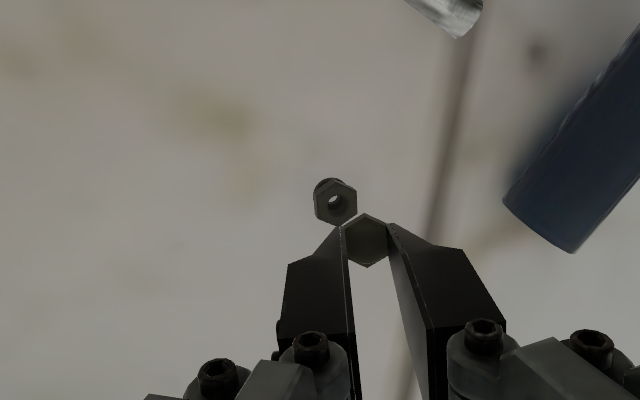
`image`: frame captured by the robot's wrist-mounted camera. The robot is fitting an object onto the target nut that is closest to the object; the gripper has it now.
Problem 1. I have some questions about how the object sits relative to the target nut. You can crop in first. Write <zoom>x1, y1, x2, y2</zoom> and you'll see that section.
<zoom>270, 150, 390, 270</zoom>
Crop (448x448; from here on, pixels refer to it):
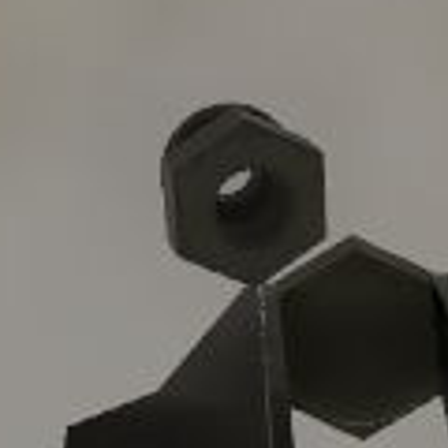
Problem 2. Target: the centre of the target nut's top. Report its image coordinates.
[253, 207]
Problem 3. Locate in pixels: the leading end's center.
[354, 326]
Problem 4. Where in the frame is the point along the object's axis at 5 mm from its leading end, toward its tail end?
[360, 351]
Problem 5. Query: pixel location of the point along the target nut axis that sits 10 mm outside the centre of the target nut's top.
[283, 240]
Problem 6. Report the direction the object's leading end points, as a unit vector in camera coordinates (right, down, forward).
[0.00, -0.30, 0.96]
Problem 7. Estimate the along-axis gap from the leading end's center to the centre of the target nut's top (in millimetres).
30 mm
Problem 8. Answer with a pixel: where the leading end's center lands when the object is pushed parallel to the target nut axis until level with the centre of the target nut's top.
[253, 209]
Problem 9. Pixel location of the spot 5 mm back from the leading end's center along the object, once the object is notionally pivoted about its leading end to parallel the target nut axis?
[375, 349]
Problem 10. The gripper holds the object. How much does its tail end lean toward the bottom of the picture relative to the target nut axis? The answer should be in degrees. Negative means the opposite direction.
1
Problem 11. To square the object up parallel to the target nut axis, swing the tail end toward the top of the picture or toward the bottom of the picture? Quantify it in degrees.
up, 1°
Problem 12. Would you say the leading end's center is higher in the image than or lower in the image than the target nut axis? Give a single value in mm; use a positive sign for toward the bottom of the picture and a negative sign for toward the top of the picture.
0
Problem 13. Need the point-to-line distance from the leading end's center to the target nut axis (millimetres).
0 mm
